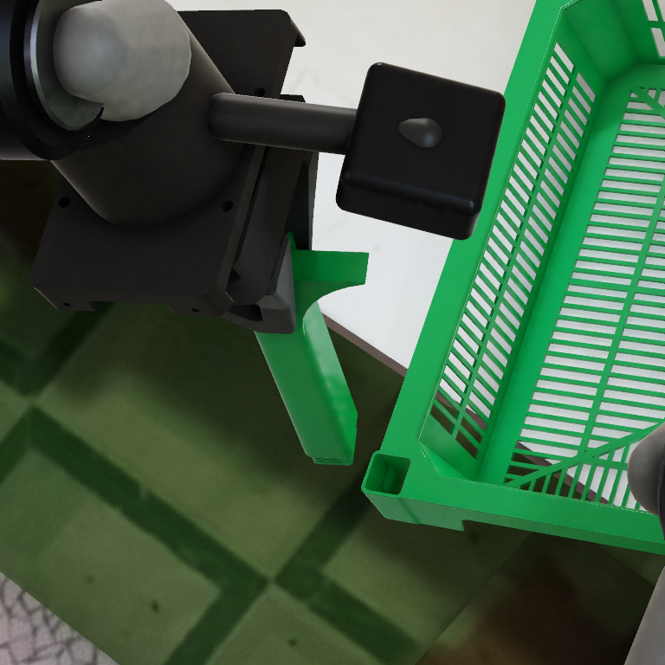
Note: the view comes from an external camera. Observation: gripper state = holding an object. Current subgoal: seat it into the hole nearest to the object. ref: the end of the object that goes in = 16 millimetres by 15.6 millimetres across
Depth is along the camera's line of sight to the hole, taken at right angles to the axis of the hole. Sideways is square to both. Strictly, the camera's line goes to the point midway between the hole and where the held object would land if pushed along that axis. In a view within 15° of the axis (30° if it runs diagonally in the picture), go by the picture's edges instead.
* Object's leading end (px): (335, 446)
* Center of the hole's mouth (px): (387, 474)
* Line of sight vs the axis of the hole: 33 degrees
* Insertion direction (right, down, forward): [0.36, 0.47, 0.81]
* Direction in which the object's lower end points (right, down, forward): [0.16, 0.44, 0.89]
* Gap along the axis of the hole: 29.2 mm
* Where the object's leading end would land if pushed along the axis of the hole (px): (361, 477)

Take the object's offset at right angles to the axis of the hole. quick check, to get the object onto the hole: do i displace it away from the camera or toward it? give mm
toward the camera, 6.7 mm

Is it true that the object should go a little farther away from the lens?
No

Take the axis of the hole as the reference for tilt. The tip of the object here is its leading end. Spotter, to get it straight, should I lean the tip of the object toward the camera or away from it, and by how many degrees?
Toward the camera, 10°

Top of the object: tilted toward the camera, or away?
Toward

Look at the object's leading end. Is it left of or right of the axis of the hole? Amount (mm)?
9.2 mm left

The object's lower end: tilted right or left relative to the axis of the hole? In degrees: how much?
8 degrees left

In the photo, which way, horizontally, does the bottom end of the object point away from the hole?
Left

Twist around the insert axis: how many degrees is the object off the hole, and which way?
12°, counterclockwise

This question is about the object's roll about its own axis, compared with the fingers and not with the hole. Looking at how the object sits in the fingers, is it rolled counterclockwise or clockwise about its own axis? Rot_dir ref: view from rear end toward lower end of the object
Counterclockwise
